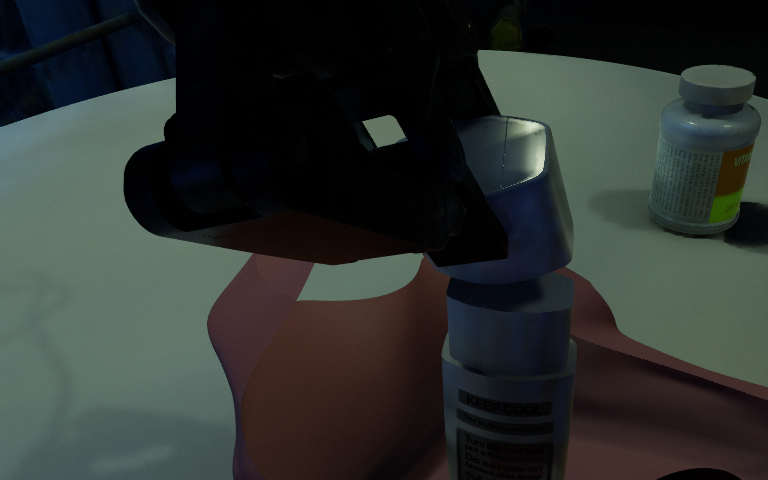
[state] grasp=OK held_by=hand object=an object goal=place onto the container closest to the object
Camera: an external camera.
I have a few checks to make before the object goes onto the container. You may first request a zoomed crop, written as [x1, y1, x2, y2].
[390, 170, 640, 420]
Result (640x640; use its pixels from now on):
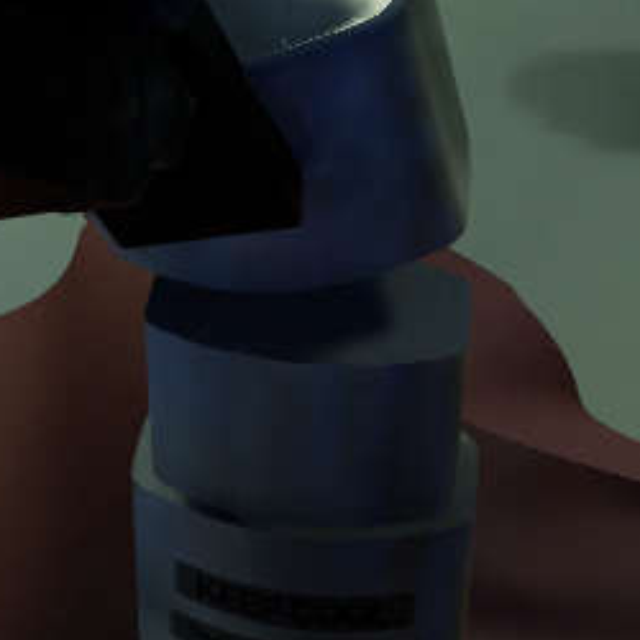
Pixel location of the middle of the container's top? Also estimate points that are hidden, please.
(307, 299)
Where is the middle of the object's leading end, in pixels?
(283, 189)
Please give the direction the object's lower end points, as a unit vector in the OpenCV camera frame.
[0.37, 0.53, 0.76]
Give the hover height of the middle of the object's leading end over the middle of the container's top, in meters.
0.013 m
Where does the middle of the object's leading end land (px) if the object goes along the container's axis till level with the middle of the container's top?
(282, 274)
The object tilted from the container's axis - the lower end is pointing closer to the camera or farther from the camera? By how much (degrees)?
Farther, 24.3 deg
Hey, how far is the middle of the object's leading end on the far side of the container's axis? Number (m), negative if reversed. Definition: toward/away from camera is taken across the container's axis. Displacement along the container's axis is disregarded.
0.005
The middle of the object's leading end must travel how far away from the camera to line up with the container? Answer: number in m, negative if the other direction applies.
-0.005
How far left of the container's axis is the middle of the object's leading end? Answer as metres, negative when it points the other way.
0.003
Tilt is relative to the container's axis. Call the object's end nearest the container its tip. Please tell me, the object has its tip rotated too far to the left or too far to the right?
Too far to the right.
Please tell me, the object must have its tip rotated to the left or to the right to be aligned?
To the left.
